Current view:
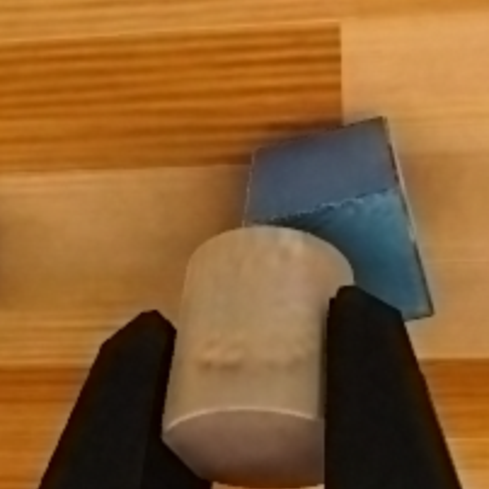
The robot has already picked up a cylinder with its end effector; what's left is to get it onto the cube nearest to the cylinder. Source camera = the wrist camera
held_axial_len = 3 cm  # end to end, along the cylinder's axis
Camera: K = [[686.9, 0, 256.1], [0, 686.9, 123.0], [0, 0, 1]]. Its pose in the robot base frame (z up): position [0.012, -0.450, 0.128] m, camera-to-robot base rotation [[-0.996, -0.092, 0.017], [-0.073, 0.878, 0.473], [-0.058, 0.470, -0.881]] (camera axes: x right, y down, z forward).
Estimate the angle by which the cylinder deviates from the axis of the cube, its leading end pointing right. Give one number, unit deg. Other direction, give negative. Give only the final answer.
+1.1

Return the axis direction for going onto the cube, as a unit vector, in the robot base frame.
[0.00, 0.00, -1.00]

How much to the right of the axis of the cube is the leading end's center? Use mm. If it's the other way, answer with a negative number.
-12.9

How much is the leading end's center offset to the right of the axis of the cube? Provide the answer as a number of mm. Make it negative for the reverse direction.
-12.9

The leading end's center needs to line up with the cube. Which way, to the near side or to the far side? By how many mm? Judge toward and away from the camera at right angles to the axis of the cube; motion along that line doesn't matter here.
far side, 3.5 mm

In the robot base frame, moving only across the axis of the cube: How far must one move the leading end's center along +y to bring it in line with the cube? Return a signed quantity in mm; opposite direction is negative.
+2.1

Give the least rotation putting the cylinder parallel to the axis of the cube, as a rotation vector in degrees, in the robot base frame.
[15, 1, 0]

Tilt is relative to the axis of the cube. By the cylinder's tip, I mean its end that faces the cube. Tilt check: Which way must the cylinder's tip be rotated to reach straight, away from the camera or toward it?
The tip must be rotated 15.0° away from the camera.

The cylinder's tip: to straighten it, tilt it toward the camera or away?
Away, by 15.0°.
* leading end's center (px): [269, 275]
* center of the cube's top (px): [341, 273]
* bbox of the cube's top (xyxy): [239, 187, 438, 347]
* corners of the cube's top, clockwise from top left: [239, 226], [402, 187], [438, 318], [289, 347]
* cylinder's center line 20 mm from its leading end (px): [263, 384]
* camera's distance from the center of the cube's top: 13.0 cm
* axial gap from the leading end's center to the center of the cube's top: 4.9 mm
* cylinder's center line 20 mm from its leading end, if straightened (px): [264, 364]
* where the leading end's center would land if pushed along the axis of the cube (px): [271, 257]
